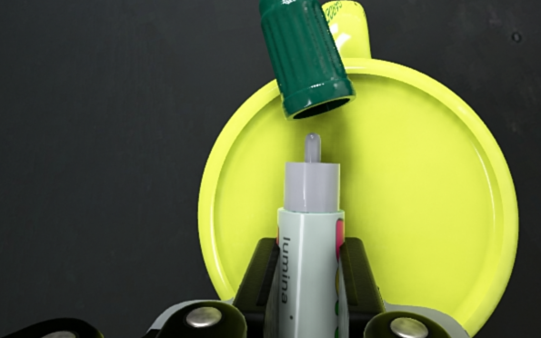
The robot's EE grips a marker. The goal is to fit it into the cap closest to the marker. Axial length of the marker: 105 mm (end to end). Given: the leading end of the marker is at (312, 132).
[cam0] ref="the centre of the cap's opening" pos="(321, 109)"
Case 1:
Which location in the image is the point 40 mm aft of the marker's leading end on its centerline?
(310, 301)
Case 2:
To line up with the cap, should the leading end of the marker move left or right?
right
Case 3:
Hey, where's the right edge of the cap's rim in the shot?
(350, 99)
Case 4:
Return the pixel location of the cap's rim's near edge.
(320, 104)
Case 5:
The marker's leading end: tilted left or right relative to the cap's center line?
right
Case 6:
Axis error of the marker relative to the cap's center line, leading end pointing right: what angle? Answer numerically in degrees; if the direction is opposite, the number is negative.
19
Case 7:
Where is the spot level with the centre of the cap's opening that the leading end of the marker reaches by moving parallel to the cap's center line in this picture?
(306, 113)
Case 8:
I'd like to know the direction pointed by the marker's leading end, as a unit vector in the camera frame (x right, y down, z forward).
[0.02, -0.99, 0.11]
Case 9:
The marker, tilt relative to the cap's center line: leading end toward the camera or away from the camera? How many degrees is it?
0 deg
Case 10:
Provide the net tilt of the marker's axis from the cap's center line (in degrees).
19 deg
